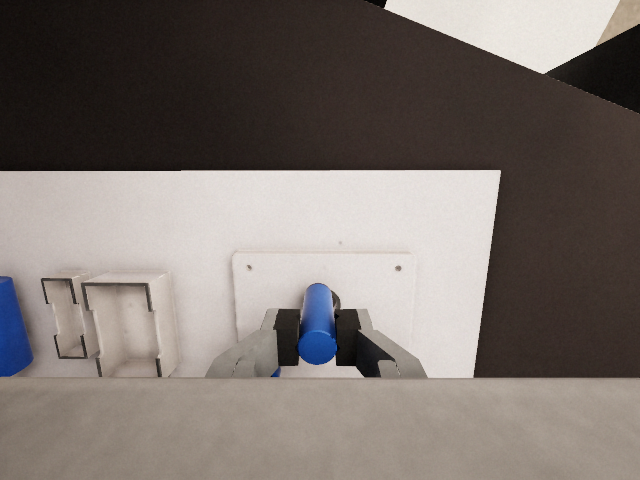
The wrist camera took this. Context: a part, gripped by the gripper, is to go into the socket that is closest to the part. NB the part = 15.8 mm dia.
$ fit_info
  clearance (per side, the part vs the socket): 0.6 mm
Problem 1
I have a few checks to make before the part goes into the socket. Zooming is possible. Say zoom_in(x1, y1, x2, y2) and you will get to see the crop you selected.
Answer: zoom_in(240, 220, 380, 360)
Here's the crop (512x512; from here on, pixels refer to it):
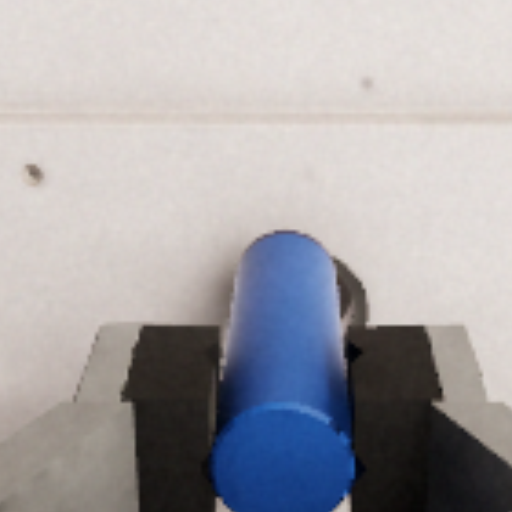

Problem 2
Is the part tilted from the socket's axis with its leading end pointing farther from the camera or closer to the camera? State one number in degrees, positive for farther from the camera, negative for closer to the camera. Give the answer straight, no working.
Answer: -1

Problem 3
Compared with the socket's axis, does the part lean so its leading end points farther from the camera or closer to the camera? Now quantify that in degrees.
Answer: 1 degree closer

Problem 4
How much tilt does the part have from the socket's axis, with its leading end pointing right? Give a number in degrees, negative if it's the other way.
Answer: -1

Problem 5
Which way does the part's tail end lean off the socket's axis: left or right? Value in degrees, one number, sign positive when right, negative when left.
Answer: 1

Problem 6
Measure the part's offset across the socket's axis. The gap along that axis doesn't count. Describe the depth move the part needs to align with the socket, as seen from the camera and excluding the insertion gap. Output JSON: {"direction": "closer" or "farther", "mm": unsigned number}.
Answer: {"direction": "farther", "mm": 9.6}
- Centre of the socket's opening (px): (303, 310)
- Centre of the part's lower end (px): (286, 274)
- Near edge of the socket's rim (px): (304, 262)
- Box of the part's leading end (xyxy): [236, 228, 335, 319]
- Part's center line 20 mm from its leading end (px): (284, 336)
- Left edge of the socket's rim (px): (252, 308)
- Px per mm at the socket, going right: 5.9
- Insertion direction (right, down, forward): [0.01, -0.20, 0.98]
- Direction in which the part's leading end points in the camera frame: [0.00, -0.22, 0.98]
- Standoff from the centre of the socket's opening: 7.7 mm
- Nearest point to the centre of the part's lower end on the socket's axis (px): (303, 331)
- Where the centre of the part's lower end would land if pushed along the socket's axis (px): (287, 256)
